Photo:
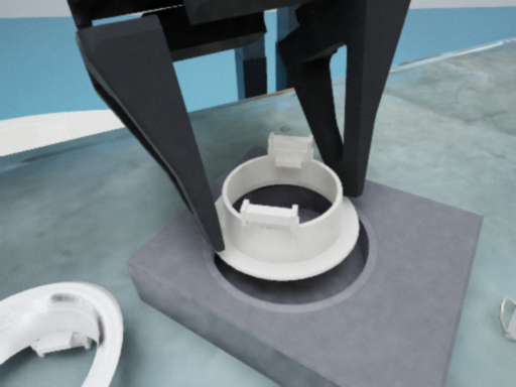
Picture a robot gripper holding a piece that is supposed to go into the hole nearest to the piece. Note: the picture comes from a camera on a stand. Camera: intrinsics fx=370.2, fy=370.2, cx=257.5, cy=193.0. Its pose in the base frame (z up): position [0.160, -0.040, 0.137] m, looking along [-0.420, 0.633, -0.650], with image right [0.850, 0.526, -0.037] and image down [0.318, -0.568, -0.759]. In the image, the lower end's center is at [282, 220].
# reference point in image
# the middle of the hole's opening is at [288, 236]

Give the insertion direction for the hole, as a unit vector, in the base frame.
[0.00, 0.00, -1.00]
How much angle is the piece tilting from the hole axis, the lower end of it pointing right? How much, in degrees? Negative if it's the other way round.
1
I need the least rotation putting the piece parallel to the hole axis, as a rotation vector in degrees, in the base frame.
[0, 1, 0]
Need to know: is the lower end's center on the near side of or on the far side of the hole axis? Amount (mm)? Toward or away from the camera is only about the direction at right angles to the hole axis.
Far side, 6 mm
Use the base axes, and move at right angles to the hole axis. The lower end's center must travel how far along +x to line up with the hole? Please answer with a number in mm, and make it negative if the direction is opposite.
5
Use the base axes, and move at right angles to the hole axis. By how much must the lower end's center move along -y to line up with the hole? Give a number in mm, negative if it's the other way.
4
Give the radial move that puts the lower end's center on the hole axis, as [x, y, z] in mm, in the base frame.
[5.0, -3.7, 0.0]
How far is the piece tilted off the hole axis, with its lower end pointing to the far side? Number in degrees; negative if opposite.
-1
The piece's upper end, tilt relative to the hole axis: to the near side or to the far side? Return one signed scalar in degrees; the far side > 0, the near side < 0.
1
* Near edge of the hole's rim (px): [288, 304]
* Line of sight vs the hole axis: 43°
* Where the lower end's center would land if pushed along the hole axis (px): [282, 225]
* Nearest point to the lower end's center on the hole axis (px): [288, 230]
